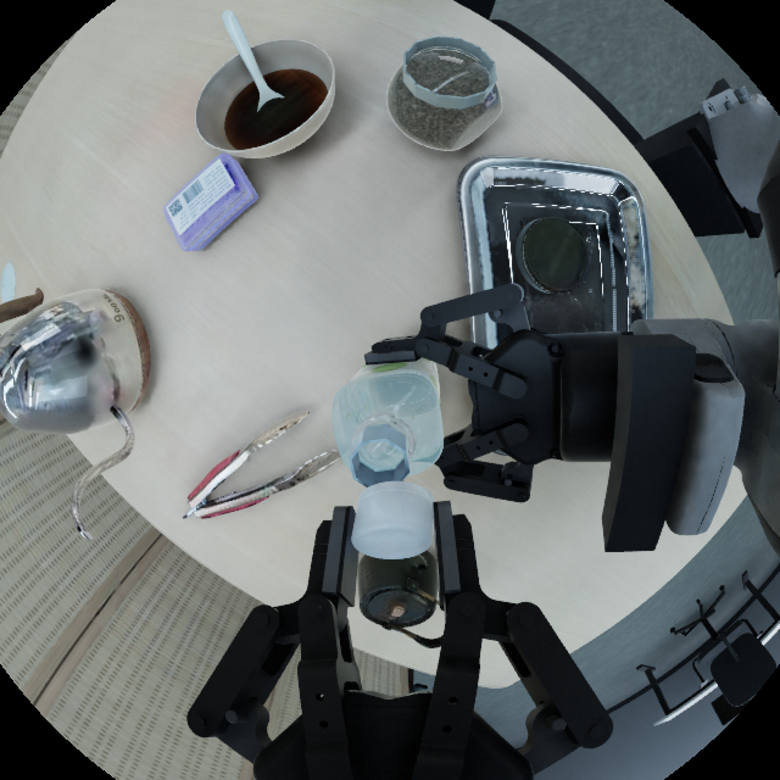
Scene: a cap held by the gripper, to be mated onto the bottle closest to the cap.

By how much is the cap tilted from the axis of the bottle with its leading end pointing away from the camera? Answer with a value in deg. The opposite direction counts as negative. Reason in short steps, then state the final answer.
If it were straight, the cap would be seen about 36° from end-on
It's seen about 58° from end-on
Its tail end leans 58 - 36 = 22° further from the camera, so its leading end points nearer to the camera
Final answer: -22
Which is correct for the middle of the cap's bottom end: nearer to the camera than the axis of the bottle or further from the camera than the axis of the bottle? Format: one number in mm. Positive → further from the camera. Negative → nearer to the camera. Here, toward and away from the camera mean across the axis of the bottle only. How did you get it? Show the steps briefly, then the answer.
Leading end at (396, 502), bottle at (379, 465)
Gap along the axis ≈ 12.4 mm
Pushed straight on, it lands at (396, 486)
Its miss has a component of 19.8 px further from the camera
Scale that way ≈ 1.89 px/mm
Offset = 19.8 / 1.89 = 10.5 mm
Final answer: 10.5
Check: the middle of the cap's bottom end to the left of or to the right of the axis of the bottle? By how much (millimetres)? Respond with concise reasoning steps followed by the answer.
Leading end at (396, 502), bottle at (379, 465)
Gap along the axis ≈ 12.4 mm
Pushed straight on, it lands at (396, 486)
Its miss has a component of 18.5 px to the right
Scale that way ≈ 2.24 px/mm
Offset = 18.5 / 2.24 = 8.3 mm
Final answer: right, 8.3 mm
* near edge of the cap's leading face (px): (399, 480)
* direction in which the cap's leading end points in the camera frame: [0.02, -0.62, 0.79]
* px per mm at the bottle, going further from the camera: 2.0
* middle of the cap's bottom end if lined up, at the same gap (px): (377, 480)
